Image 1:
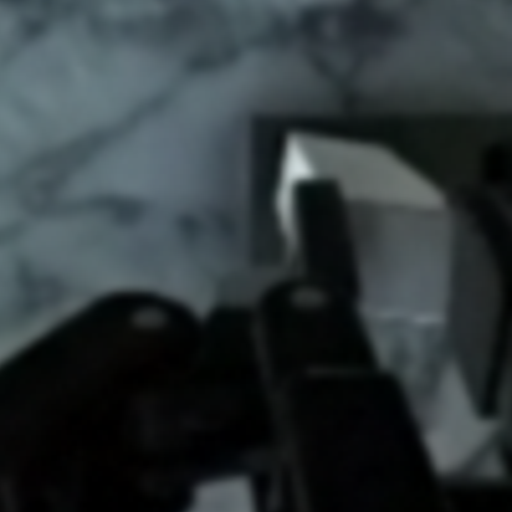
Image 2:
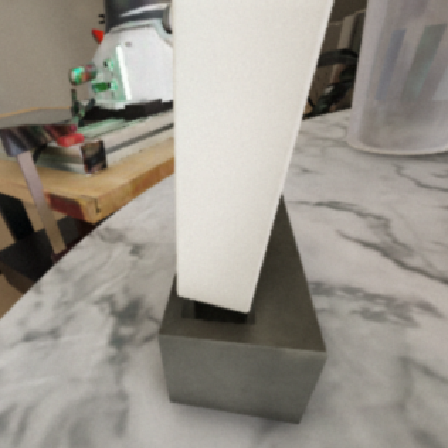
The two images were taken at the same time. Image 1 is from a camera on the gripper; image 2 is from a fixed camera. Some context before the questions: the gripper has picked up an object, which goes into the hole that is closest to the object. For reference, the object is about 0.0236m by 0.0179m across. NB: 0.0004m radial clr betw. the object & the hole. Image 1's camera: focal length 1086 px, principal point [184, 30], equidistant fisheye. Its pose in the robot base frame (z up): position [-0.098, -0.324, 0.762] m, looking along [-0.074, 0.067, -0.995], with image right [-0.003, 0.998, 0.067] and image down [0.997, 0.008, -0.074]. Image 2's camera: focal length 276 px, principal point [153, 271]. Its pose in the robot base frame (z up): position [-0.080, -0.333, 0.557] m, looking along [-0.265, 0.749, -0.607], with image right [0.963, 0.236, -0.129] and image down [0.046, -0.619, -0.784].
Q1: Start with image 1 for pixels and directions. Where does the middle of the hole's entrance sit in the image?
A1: [326, 173]

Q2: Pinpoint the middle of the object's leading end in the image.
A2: [330, 176]

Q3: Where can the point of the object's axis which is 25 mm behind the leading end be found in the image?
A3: [342, 192]

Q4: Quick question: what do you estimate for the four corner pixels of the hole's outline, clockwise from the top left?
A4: [276, 134], [375, 134], [374, 210], [276, 212]

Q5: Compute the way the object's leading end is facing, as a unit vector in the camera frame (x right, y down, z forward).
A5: [0.04, -0.01, 1.00]

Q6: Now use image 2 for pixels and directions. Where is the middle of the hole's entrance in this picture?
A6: [219, 289]

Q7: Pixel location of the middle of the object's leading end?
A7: [221, 273]

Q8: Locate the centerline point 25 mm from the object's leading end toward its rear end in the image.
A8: [232, 190]

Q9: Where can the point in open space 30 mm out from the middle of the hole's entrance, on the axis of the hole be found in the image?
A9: [221, 189]

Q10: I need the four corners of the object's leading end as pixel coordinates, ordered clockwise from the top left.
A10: [200, 242], [260, 253], [248, 315], [176, 296]

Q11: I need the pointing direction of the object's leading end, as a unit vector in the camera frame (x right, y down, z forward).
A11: [0.08, 0.71, 0.70]

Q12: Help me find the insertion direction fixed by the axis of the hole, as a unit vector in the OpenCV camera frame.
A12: [0.13, 0.78, 0.61]

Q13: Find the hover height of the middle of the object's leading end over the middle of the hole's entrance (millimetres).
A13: 6.0

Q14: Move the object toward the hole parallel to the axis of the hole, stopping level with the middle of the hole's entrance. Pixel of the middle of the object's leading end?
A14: [220, 289]

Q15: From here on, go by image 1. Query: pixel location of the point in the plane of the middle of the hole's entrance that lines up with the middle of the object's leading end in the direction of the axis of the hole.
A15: [325, 174]

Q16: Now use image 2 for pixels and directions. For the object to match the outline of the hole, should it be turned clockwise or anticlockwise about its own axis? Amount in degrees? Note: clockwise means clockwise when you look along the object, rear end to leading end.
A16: 9° anticlockwise

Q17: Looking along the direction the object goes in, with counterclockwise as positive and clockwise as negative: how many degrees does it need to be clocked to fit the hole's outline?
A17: 9°

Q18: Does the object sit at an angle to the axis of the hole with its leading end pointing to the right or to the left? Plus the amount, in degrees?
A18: 4° left

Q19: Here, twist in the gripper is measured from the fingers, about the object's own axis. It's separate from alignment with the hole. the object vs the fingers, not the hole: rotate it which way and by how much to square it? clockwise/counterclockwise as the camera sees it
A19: counterclockwise, 7°

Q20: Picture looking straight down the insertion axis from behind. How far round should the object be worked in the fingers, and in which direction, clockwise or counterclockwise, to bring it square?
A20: 7° counterclockwise

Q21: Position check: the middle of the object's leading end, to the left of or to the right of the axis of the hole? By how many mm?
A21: 0.4 mm right

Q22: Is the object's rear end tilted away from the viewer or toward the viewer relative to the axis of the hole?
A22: Toward

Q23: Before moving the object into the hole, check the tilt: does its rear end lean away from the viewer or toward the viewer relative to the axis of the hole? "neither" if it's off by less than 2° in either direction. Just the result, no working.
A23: Toward

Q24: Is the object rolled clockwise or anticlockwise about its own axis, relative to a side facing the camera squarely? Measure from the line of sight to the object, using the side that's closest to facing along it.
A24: Clockwise
